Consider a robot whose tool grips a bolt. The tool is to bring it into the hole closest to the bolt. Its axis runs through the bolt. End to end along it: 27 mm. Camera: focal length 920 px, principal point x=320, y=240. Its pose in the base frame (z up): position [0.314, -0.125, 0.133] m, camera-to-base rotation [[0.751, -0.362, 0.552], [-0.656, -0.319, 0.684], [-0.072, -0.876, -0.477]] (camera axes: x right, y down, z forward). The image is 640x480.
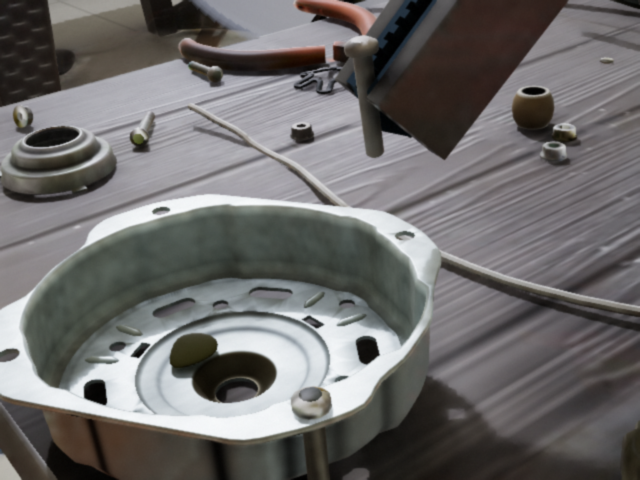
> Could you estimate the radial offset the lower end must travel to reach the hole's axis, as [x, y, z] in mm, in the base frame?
[4.0, -4.6, 0.0]
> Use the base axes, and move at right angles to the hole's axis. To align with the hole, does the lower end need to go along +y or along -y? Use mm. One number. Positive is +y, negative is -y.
-4.6
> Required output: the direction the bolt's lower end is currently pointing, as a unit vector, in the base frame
[0.10, 0.00, -1.00]
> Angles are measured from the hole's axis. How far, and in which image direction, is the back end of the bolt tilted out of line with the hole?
4° to the left
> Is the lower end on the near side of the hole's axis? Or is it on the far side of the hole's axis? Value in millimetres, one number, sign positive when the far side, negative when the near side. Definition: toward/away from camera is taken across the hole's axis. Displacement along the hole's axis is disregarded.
0.5
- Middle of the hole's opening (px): x=404, y=235
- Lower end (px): x=375, y=154
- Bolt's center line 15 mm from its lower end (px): x=367, y=93
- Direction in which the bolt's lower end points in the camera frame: [0.15, 0.84, 0.53]
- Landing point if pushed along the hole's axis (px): x=379, y=235
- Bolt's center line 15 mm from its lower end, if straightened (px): x=372, y=91
